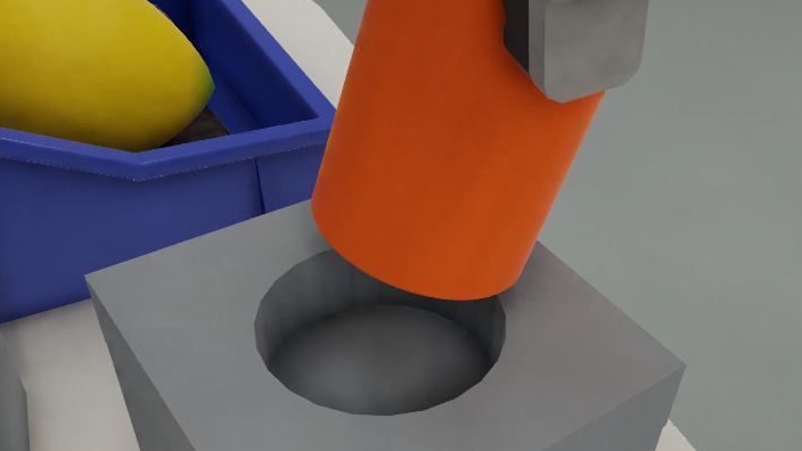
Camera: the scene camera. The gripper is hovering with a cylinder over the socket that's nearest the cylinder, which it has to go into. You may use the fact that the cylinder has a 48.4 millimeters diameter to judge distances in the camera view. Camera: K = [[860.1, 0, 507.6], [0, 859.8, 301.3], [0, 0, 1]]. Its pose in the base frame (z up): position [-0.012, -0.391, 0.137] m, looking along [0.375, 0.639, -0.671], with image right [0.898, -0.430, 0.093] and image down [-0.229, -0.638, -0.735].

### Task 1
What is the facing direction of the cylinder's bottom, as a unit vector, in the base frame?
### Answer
[-0.29, 0.01, -0.96]
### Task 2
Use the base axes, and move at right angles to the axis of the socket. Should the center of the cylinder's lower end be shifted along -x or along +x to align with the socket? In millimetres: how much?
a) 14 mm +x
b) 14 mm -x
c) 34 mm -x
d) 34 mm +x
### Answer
b
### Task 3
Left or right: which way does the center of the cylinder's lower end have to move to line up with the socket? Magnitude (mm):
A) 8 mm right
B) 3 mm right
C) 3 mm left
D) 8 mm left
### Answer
D
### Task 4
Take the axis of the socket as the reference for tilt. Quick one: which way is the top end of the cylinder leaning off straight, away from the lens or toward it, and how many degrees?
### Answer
Away from the lens, 5.8°
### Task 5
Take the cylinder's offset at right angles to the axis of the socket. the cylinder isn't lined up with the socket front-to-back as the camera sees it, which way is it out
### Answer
back, away from the camera
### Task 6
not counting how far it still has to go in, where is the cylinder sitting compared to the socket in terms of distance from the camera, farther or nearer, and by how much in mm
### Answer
farther, 18 mm
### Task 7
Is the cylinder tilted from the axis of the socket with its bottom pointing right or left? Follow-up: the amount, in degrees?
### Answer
16.1° left
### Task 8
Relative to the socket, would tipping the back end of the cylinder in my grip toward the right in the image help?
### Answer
No
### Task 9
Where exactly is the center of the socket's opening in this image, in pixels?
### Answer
(382, 319)
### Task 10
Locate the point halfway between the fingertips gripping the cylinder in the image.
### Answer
(495, 2)
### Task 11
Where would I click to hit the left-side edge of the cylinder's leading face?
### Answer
(310, 202)
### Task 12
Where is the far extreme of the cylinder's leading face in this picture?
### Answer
(416, 177)
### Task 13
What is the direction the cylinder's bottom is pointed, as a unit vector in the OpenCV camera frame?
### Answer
[-0.36, 0.76, 0.54]
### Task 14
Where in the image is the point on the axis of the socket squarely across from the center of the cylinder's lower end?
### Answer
(382, 285)
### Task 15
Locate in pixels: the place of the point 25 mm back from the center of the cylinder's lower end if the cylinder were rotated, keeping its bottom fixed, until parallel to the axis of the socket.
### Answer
(422, 133)
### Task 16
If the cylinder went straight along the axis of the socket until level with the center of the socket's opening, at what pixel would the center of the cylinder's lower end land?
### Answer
(418, 265)
